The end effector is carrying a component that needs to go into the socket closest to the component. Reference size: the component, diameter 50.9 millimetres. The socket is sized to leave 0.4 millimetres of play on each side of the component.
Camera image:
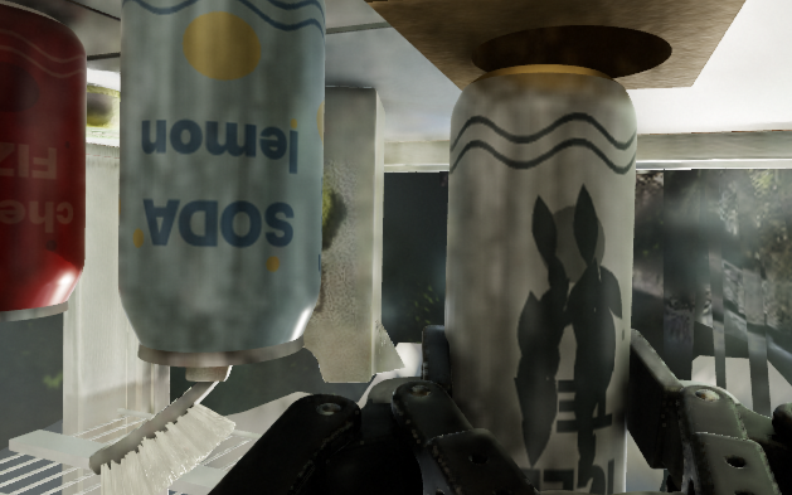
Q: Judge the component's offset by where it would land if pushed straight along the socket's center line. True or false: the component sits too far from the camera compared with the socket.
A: True
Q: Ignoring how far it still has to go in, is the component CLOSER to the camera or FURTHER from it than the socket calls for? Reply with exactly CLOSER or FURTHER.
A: FURTHER
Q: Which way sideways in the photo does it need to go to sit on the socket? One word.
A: right
